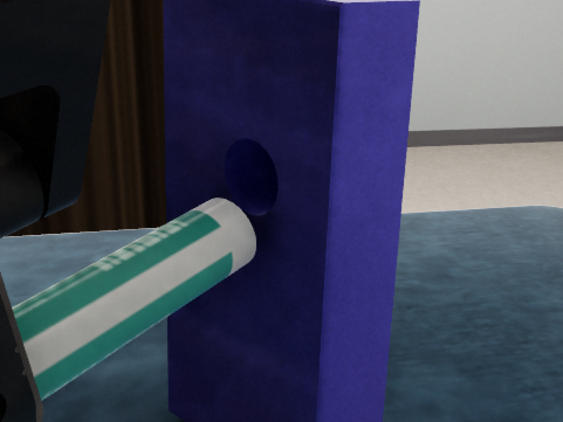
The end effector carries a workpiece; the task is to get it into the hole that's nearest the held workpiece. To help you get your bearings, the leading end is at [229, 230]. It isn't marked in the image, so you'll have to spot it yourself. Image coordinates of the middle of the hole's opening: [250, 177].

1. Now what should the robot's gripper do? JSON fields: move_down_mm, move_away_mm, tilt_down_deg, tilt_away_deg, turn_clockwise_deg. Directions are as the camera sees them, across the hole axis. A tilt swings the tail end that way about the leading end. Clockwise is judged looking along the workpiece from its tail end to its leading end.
{"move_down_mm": -10.6, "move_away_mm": -4.6, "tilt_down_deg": -10, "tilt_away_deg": 1, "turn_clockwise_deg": 0}
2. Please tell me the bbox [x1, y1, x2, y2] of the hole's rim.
[224, 138, 278, 215]
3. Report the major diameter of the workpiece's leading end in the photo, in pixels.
73
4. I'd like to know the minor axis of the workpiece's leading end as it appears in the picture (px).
45
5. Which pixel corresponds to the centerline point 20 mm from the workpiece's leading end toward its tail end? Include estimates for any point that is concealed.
[163, 271]
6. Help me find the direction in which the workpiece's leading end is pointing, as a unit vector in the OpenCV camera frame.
[0.55, -0.35, 0.76]
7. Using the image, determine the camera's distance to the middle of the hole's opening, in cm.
17.3 cm
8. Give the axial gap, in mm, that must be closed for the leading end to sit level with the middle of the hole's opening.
6.7 mm
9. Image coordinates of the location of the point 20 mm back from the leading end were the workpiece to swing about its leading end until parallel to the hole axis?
[156, 255]
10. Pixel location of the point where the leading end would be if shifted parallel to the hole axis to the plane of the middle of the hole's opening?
[251, 223]
